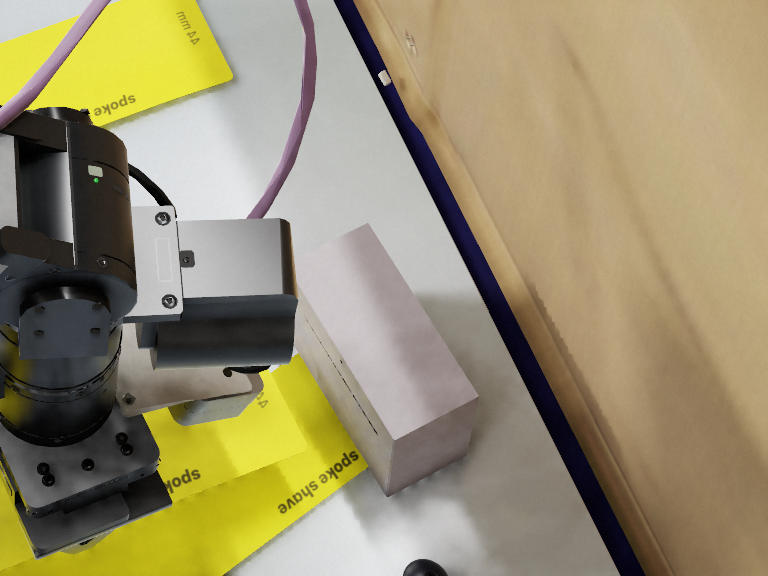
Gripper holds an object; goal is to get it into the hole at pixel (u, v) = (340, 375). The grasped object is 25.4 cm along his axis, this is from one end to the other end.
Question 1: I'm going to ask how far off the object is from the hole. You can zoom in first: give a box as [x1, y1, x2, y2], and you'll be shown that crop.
[70, 170, 420, 520]
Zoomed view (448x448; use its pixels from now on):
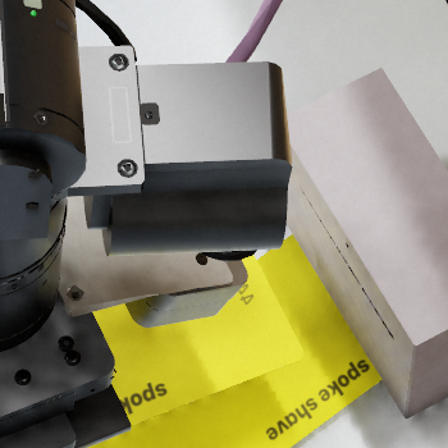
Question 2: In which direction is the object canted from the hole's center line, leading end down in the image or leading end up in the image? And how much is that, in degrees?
down, 6°
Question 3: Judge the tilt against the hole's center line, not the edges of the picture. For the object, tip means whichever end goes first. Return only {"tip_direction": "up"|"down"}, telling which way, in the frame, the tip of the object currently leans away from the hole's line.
{"tip_direction": "down"}
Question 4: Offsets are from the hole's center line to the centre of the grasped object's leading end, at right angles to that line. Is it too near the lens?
No
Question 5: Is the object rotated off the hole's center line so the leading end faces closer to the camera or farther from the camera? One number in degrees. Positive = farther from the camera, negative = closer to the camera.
5
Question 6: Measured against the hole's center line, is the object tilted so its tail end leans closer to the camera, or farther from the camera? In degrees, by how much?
closer, 5°
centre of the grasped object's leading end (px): [266, 279]
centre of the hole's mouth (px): [346, 262]
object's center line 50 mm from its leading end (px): [153, 322]
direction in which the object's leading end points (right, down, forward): [0.88, -0.33, 0.34]
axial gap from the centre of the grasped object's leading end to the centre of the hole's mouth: 29 mm
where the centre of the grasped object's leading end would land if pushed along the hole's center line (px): [329, 247]
